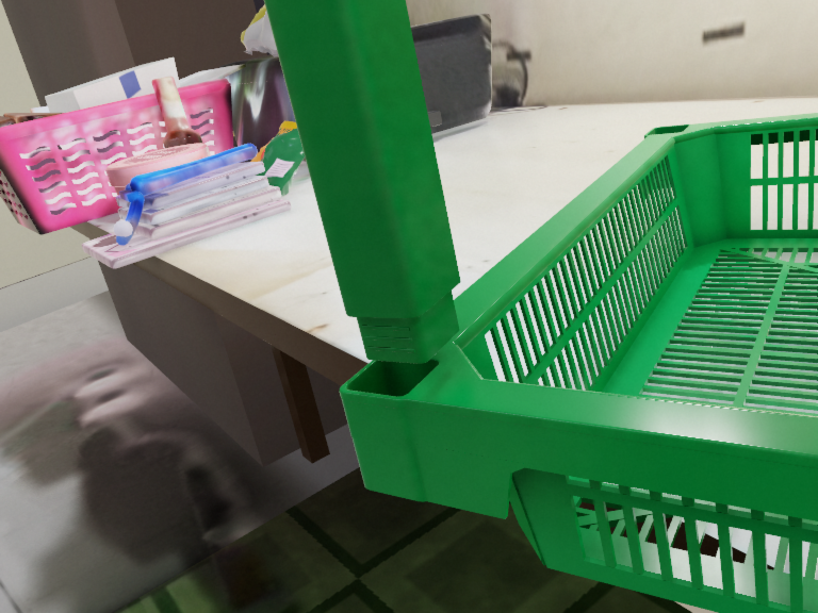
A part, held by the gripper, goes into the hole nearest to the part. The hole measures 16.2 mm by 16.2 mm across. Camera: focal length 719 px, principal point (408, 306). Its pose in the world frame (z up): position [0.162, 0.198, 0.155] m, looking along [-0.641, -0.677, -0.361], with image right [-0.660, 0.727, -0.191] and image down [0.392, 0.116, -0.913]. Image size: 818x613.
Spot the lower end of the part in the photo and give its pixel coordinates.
(412, 345)
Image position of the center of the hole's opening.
(393, 375)
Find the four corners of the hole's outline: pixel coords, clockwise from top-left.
(343, 389), (383, 355), (441, 361), (403, 397)
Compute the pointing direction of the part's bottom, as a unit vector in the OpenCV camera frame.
[0.21, 0.91, 0.35]
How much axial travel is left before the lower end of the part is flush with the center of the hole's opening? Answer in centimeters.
0.6 cm
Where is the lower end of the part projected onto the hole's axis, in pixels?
(387, 350)
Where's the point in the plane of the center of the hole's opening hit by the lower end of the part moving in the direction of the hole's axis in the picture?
(417, 370)
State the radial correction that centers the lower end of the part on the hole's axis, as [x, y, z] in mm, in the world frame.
[4.0, -3.9, 0.0]
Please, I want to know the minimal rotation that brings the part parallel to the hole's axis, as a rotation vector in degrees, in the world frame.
[-1, 0, 0]
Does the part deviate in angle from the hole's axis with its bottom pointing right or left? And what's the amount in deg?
Right, 1 degree
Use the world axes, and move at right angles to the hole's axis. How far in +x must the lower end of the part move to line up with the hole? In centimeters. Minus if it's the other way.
0.4
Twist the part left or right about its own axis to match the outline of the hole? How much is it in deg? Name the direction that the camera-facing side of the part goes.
Left, 1 degree
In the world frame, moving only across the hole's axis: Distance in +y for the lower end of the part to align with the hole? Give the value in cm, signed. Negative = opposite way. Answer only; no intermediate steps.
-0.4
